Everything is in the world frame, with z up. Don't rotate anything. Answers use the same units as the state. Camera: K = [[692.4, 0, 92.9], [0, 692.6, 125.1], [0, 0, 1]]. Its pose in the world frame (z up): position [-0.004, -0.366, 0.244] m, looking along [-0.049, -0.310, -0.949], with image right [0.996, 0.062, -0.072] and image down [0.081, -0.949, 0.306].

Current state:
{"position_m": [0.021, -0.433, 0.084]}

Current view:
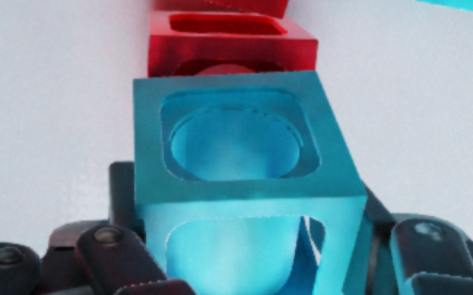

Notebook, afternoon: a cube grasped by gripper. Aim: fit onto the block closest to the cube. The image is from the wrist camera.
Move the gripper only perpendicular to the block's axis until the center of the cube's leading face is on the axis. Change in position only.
[0.003, 0.004, 0.000]
